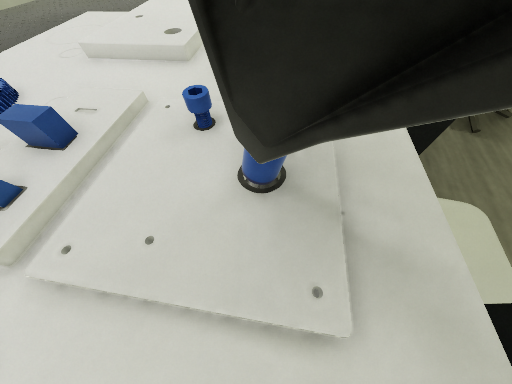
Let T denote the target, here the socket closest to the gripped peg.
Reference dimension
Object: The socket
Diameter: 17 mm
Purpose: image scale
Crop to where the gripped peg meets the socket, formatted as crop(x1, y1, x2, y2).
crop(210, 120, 310, 220)
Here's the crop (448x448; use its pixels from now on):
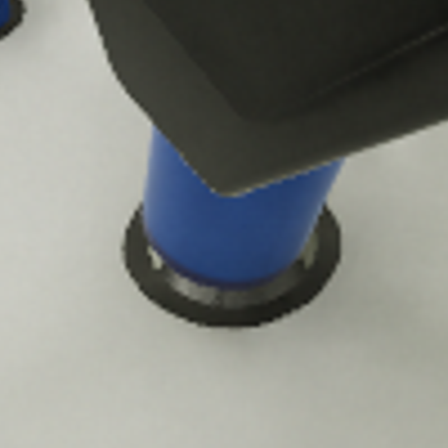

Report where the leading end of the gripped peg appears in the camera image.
(224, 218)

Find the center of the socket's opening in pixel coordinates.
(232, 237)

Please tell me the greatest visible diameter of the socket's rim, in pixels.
168 px

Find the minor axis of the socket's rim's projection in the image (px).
131 px

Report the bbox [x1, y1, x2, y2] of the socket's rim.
[149, 176, 317, 306]

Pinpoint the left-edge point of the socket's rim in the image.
(148, 239)

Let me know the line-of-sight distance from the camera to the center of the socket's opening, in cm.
8.4 cm

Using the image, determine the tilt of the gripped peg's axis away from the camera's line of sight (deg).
34°

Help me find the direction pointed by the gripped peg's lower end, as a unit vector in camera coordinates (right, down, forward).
[-0.14, 0.43, 0.89]

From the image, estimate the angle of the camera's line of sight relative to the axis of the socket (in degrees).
39°

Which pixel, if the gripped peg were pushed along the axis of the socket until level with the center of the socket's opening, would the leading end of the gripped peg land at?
(225, 249)

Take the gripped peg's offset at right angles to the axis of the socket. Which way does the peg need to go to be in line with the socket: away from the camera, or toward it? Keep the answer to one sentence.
It needs to go away from the camera.

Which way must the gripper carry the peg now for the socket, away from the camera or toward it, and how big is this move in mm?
Away from the camera, 1 mm.

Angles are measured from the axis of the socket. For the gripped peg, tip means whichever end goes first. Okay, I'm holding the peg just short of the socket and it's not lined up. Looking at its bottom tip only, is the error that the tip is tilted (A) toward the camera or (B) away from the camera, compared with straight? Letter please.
B

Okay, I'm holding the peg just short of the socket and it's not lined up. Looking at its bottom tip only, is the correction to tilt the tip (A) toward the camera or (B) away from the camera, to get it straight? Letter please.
A
